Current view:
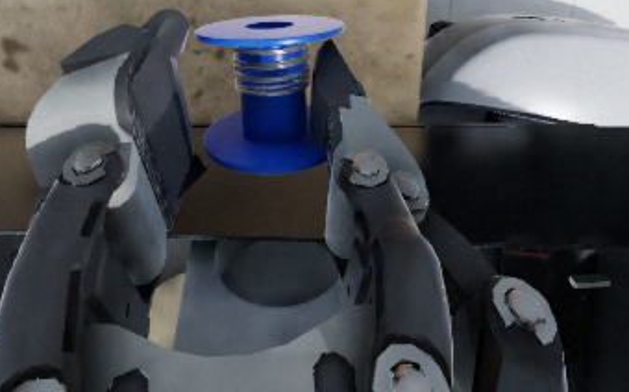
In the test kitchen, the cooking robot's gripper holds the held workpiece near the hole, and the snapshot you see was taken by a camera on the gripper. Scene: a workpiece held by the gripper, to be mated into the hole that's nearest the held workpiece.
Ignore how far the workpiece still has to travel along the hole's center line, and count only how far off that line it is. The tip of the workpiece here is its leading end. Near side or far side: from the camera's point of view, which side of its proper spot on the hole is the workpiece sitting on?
Near side
